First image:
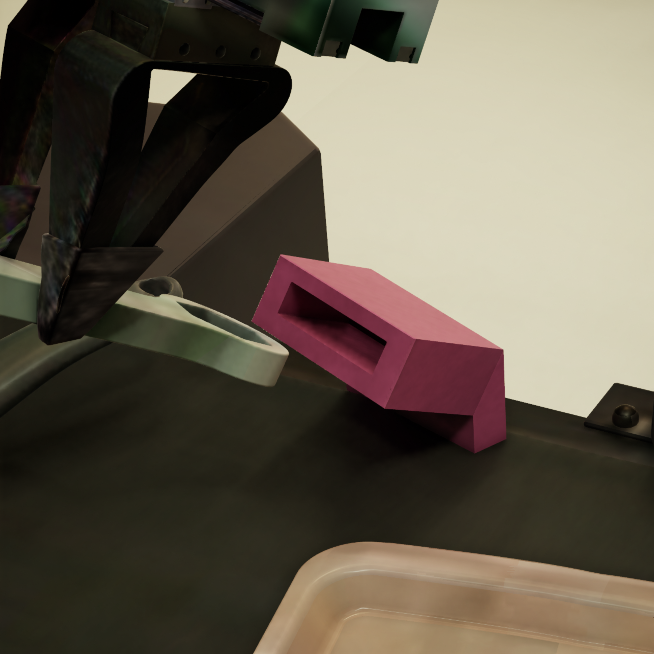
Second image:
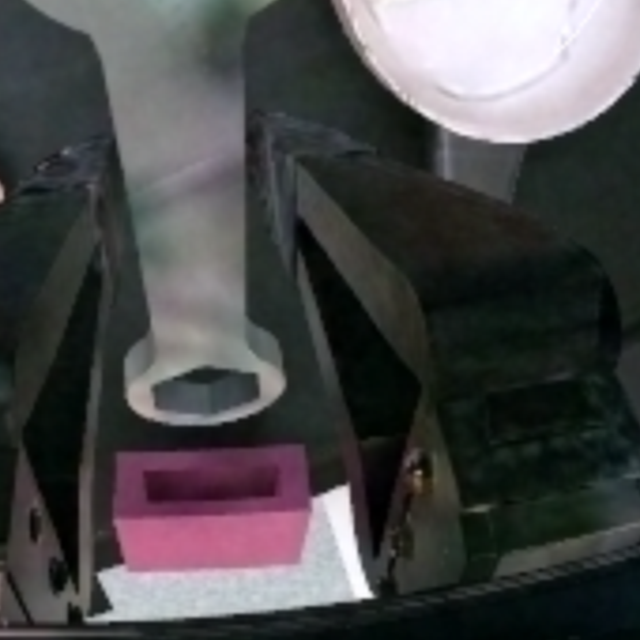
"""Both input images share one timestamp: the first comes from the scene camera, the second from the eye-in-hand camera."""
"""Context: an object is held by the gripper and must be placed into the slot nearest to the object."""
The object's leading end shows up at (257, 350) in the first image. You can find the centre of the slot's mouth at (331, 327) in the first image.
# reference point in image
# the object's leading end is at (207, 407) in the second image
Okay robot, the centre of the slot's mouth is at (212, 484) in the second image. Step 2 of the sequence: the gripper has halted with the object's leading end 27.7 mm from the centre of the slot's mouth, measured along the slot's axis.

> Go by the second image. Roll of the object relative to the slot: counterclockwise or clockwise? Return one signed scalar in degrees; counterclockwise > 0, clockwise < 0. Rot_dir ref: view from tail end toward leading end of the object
3
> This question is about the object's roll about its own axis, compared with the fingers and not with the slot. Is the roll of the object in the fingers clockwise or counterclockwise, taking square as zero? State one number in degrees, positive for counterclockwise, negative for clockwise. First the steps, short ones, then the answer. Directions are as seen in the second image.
Across its leading end, its midline runs from (178, 410) to (236, 404)
Square in the fingers, that would run from (178, 410) to (236, 405)
So it's rolled about 1° counterclockwise
Answer: 1
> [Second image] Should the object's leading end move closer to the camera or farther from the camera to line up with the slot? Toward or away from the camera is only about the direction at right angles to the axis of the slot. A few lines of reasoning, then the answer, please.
The second image: leading end at (207, 407), slot at (212, 484)
The first image: leading end at (257, 350), slot at (331, 327)
Let g be the gap along the axis, d the offset away from the second image's camera, and s the offset to the right in the second image
s ≈ -0.9 mm
In the second image it looks 19.6 mm out along the axis: 0.43 g + 0.9 d = 19.6
In the first image it looks 18.7 mm out along the axis: 0.6 g + 0.3 d + 0.74 s = 18.7
Solving: g = 28.1 mm, d = 8.4 mm
Answer: Closer
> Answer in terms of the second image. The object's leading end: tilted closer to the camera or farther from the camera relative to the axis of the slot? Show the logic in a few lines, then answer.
Leading end at (207, 407)
50 mm back along its center line: (199, 307)
If it were straight, that would be at (205, 286)
The difference has a component of 19.7 px closer to the camera
At about 3.82 px/mm, that's 19.7 / 3.82 = 5.2 mm
Its tail end leans asin(5.2 / 50) = 6° that way, so its leading end points farther from the camera
Answer: Farther
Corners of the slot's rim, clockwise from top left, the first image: (291, 281), (387, 341), (372, 375), (277, 314)
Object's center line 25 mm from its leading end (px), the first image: (202, 336)
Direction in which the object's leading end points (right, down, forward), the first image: [0.54, 0.15, 0.83]
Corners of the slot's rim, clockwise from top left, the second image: (143, 470), (279, 464), (282, 496), (142, 503)
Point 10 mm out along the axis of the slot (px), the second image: (211, 468)
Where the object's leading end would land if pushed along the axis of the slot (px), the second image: (208, 457)
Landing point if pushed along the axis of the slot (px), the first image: (320, 356)
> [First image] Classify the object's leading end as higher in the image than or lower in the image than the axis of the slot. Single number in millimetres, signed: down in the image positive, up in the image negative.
8.3
